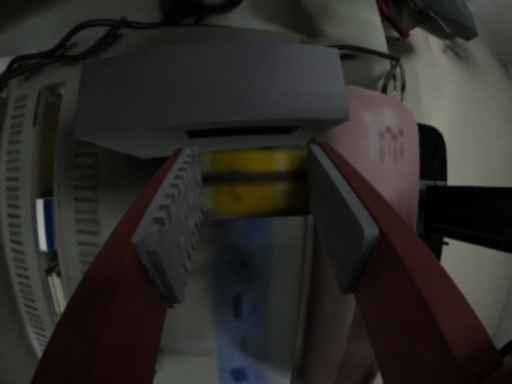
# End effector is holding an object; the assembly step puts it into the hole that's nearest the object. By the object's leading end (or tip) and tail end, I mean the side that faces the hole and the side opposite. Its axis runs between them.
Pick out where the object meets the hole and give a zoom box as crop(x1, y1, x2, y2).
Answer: crop(140, 80, 380, 320)
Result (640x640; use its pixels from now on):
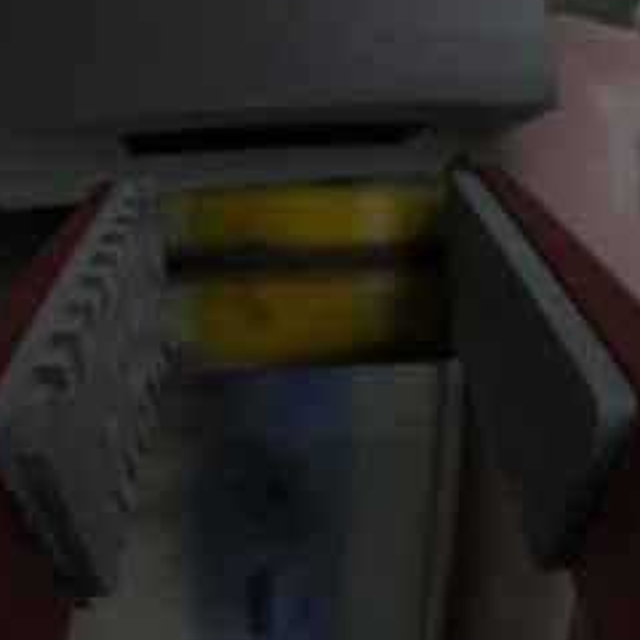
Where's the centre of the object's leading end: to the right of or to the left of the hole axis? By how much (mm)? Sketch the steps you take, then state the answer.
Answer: Leading end at x=300, y=187, hole at x=271, y=137
Gap along the axis ≈ 6.8 mm
Pushed straight in, it lands at x=297, y=135
Its miss has a component of 26.1 px to the right
Scale that way ≈ 7.86 px/mm
Offset = 26.1 / 7.86 = 3.3 mm
=> 3.3 mm right
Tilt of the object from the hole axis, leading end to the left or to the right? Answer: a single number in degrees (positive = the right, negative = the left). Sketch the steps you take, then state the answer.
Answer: Leading end at x=300, y=187
20 mm back along its center line: x=311, y=346
If it were straight, that would be at x=310, y=345
The difference has a component of 1.2 px to the right
At about 7.98 px/mm, that's 1.2 / 7.98 = 0.2 mm
Its tail end leans asin(0.2 / 20) = 1° that way, so its leading end points to the left
=> -1
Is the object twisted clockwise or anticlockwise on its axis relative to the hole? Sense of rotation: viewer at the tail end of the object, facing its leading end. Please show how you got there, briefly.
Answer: Across its leading end, its midline runs from x=166, y=199 to x=436, y=179
Matched to the hole, that would run from x=163, y=195 to x=431, y=183
So it's rolled about 9° anticlockwise
=> Anticlockwise
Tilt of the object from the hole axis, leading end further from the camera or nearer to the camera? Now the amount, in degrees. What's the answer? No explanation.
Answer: 4° further
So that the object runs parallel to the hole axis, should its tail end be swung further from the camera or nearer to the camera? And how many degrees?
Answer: 4° further
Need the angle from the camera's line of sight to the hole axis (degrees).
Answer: 78
